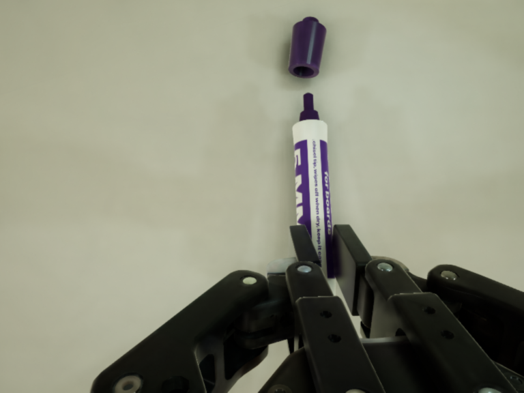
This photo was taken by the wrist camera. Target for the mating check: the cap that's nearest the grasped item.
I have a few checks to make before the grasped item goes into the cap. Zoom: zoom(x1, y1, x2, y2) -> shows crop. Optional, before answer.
zoom(230, 0, 380, 150)
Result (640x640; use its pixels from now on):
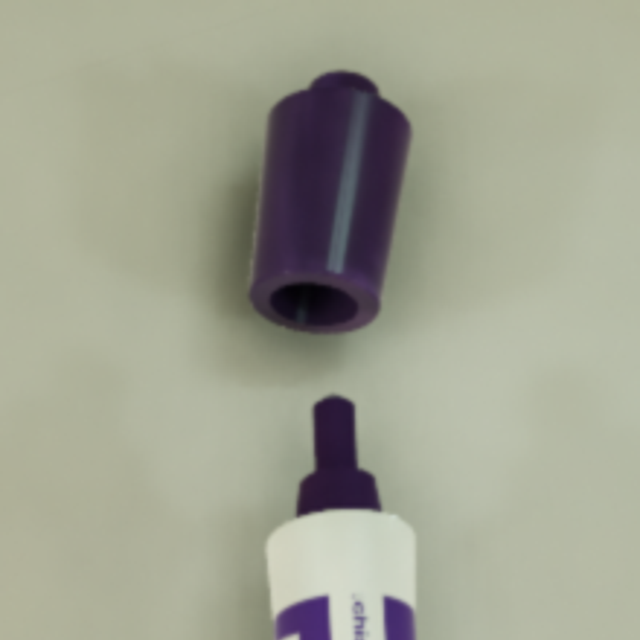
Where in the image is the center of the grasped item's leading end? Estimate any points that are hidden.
[332, 392]
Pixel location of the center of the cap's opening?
[313, 304]
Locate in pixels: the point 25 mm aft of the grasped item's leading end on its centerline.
[342, 587]
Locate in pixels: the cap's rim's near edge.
[316, 283]
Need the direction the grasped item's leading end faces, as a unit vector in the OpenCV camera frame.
[-0.01, -0.97, 0.25]
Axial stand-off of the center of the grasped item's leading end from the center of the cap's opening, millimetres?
14.5 mm
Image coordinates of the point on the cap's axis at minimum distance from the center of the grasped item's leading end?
[297, 414]
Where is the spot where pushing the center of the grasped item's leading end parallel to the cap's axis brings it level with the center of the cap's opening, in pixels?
[348, 278]
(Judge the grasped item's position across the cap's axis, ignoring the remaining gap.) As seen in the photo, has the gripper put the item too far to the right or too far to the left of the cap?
It has put it too far to the right.
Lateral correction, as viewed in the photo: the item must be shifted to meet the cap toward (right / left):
Left
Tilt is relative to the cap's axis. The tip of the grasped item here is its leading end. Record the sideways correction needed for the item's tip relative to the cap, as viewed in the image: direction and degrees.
Right, 9.7°
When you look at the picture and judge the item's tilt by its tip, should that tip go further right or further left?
The tip should go further right.
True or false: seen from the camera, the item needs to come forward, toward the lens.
False
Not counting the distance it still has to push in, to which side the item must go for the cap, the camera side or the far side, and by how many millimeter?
To the far side, 7.7 mm.
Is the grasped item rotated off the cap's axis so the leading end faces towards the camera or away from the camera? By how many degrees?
Away, 6.4°
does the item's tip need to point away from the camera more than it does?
no
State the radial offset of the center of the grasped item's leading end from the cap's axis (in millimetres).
8.6 mm
